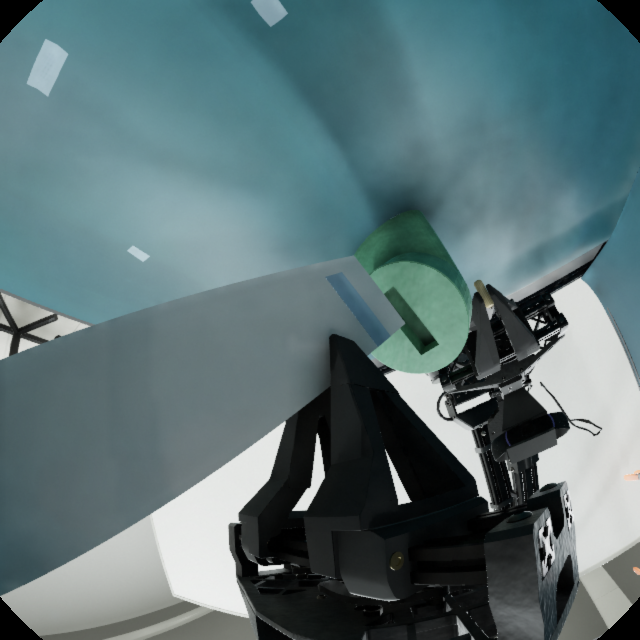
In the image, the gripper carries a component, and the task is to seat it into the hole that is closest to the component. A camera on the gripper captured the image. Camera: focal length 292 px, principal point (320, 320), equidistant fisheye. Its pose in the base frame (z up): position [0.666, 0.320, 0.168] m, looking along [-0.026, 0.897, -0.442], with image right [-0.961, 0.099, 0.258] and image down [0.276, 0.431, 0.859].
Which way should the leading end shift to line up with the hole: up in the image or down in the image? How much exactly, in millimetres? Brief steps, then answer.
Leading end at (371, 295), hole at (408, 321)
Gap along the axis ≈ 32.2 mm
Pushed straight in, it lands at (387, 282)
Its miss has a component of 34.4 px up in the image
Scale that way ≈ 1.25 px/mm
Offset = 34.4 / 1.25 = 27.5 mm
Final answer: down, 27.5 mm

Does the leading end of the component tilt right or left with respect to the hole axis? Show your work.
Leading end at (371, 295)
50 mm back along its center line: (326, 317)
If it were straight, that would be at (334, 327)
The difference has a component of 8.0 px left
At about 1.81 px/mm, that's 8.0 / 1.81 = 4.4 mm
Its rear end leans asin(4.4 / 50) = 5° that way, so its leading end points right
Final answer: right

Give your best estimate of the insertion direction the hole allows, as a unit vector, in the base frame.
[-0.62, 0.57, -0.54]

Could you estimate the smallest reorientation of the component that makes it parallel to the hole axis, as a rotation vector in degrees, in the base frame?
[-5, -5, 0]

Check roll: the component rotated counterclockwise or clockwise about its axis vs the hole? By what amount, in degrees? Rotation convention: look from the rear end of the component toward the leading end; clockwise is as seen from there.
counterclockwise, 1°

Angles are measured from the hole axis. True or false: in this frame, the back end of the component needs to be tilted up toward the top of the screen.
False

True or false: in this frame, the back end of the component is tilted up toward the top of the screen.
True

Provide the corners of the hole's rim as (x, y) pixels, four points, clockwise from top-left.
(376, 299), (393, 286), (439, 344), (421, 355)

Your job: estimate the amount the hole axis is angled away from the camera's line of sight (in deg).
28°

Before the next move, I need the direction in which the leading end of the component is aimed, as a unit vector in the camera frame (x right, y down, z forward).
[0.59, -0.28, 0.76]

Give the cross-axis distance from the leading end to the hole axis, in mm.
33.9 mm
